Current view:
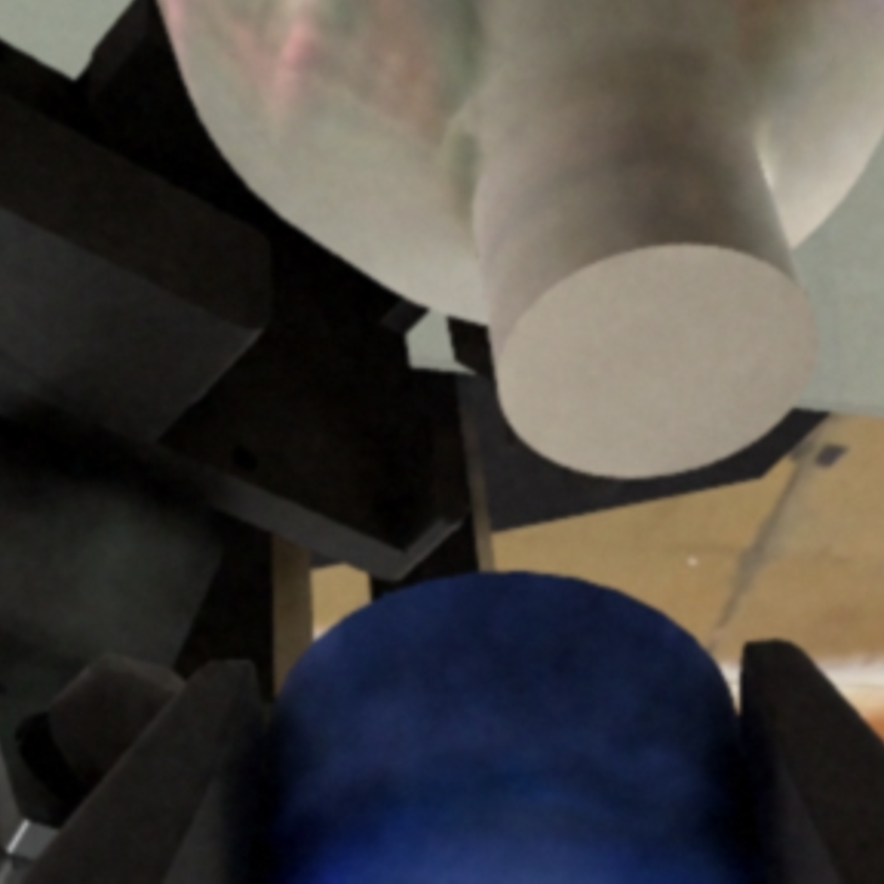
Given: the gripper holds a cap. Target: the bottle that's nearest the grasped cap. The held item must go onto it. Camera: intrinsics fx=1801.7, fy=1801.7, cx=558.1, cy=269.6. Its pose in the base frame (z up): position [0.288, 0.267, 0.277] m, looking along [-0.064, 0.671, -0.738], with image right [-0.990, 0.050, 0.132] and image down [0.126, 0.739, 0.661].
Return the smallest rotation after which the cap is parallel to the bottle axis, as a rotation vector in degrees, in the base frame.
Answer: [-11, -5, 0]

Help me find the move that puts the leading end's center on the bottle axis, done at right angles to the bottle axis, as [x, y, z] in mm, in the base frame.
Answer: [-14.9, 1.9, 0.0]

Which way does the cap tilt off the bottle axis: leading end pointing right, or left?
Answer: Right

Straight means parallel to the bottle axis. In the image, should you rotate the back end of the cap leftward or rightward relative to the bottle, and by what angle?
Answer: Rightward, 4°

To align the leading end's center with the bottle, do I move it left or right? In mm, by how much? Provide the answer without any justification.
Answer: Right, 15 mm

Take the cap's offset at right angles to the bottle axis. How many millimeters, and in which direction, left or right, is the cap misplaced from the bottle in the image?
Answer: 15 mm, left

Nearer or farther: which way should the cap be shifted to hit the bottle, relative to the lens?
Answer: Farther

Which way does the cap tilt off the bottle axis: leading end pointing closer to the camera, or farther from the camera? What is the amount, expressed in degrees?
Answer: Farther, 11°

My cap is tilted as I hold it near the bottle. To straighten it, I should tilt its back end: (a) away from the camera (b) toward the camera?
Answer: a

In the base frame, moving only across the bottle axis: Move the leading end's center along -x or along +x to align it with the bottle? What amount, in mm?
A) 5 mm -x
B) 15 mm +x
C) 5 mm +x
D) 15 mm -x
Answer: D

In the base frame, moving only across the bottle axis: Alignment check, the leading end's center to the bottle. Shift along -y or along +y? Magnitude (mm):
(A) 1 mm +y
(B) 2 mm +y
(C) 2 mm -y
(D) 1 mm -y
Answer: B
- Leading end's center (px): (504, 752)
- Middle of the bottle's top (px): (659, 368)
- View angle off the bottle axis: 46°
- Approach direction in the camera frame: [-0.13, -0.66, 0.74]
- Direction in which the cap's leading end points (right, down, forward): [-0.04, -0.51, 0.86]
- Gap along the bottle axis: 32 mm
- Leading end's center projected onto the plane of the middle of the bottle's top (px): (456, 376)
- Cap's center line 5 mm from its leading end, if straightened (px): (513, 826)
